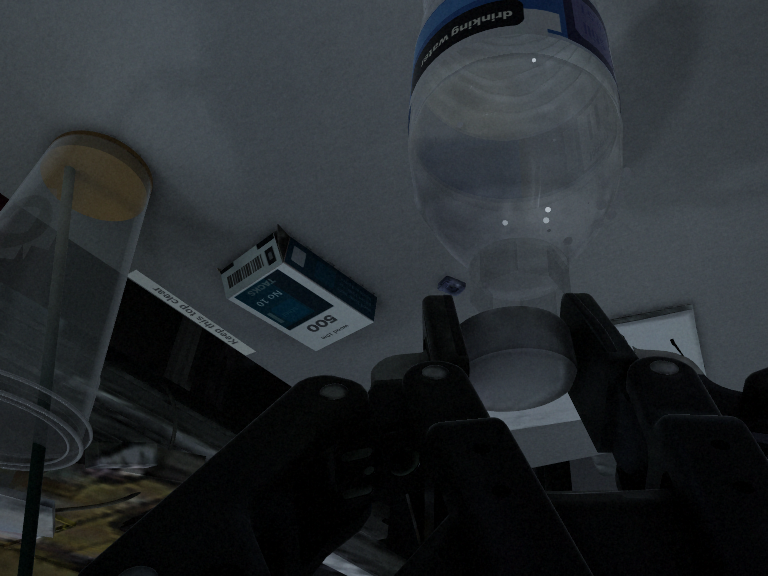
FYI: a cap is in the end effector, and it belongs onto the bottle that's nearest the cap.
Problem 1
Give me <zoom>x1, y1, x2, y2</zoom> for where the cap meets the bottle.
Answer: <zoom>380, 250, 600, 470</zoom>
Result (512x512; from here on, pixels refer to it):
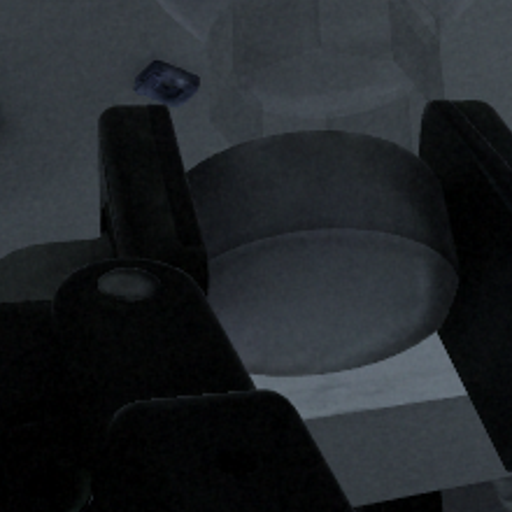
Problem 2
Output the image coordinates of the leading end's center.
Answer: (296, 210)
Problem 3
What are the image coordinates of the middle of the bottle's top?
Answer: (325, 113)
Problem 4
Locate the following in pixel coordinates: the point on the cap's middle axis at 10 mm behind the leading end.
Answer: (309, 293)
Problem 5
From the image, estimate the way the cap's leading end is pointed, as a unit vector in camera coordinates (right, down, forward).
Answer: [-0.02, -0.79, 0.61]
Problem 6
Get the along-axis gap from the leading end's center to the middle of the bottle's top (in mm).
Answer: 9.0 mm
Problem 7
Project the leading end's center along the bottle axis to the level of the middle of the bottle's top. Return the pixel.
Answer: (294, 139)
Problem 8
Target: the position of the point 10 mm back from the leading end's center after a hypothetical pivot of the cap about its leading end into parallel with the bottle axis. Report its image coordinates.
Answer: (299, 293)
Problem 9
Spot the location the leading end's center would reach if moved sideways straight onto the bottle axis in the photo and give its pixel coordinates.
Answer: (328, 184)
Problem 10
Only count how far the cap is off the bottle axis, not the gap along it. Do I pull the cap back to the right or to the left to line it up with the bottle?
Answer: right
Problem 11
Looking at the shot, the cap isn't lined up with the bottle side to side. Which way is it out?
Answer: Left
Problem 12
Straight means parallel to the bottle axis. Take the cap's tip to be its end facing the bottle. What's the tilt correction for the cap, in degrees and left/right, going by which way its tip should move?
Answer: 5.9° right
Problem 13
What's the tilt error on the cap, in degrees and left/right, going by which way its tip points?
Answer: 5.9° left
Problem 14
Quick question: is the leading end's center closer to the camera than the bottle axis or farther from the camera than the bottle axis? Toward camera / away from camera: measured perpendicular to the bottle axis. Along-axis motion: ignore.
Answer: Farther
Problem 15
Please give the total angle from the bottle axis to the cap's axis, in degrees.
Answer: 6.0°
